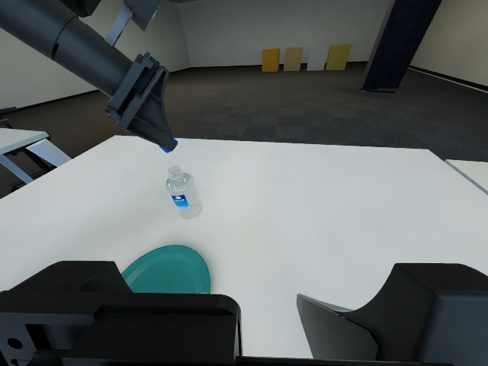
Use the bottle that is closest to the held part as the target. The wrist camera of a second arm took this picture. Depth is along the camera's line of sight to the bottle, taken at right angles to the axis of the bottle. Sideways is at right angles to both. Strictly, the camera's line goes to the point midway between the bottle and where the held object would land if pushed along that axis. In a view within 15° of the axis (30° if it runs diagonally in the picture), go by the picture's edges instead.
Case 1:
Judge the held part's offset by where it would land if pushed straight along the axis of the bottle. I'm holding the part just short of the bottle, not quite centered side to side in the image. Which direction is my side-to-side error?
Rightward.
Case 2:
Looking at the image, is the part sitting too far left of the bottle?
No
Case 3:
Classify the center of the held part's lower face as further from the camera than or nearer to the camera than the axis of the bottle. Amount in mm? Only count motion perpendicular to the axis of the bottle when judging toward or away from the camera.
Can't tell exactly from this view: probably between 1.0 mm further and 17.0 mm further. I'd look again from closer, or from another side.
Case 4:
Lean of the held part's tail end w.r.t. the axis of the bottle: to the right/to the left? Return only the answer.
left
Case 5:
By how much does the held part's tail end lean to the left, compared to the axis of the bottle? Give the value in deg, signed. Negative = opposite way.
26
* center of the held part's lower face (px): (171, 147)
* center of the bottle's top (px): (173, 168)
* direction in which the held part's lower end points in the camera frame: [0.46, 0.54, 0.70]
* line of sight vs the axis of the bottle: 59 deg
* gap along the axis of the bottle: 42.3 mm
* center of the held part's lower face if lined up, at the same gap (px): (165, 150)
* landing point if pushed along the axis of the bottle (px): (179, 165)
